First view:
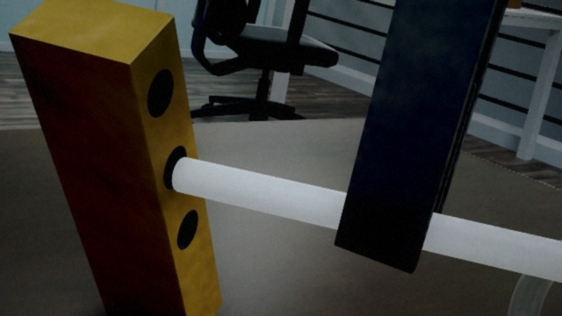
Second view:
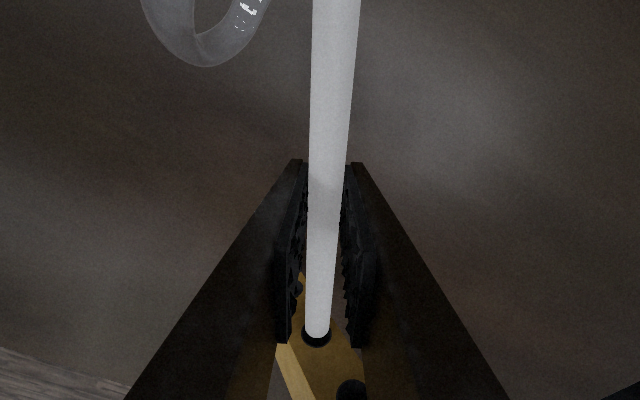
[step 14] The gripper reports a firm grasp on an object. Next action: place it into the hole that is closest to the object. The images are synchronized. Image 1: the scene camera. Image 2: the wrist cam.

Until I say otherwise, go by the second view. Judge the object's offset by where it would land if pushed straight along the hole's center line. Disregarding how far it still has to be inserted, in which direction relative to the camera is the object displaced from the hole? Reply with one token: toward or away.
away

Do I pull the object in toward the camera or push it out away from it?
Pull it in toward the camera, 1.6 mm.

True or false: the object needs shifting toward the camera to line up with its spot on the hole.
True

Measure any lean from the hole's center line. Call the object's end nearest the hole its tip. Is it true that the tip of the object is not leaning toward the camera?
Yes

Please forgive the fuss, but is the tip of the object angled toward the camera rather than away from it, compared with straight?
No
